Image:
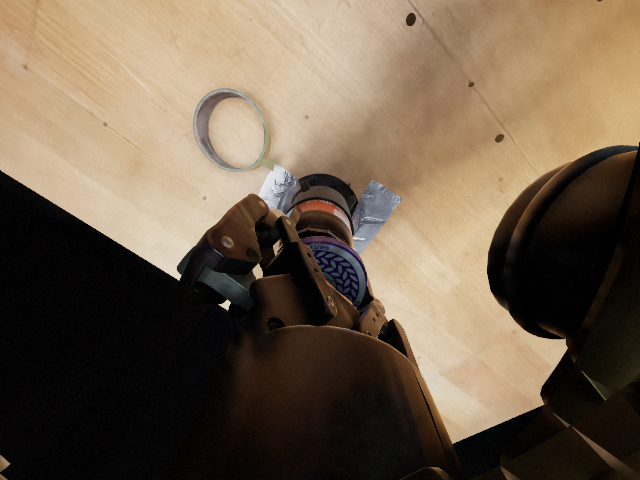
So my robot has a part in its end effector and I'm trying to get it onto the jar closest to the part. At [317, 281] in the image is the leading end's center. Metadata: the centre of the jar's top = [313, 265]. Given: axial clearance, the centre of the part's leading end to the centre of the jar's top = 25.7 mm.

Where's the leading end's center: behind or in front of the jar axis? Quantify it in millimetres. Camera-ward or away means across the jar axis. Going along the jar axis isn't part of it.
in front, 3 mm
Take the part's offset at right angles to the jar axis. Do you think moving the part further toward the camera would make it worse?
Yes
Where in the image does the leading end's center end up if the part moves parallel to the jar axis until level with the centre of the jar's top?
[319, 262]
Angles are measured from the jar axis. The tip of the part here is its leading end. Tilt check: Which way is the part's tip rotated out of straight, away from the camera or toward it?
The tip is rotated 3.3° away from the camera.
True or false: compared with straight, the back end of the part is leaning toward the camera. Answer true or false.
true
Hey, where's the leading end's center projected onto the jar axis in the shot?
[310, 284]
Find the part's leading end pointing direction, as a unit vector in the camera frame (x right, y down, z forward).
[-0.03, -0.36, 0.93]
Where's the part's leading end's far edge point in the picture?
[313, 320]
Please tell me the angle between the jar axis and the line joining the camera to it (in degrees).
31.1°
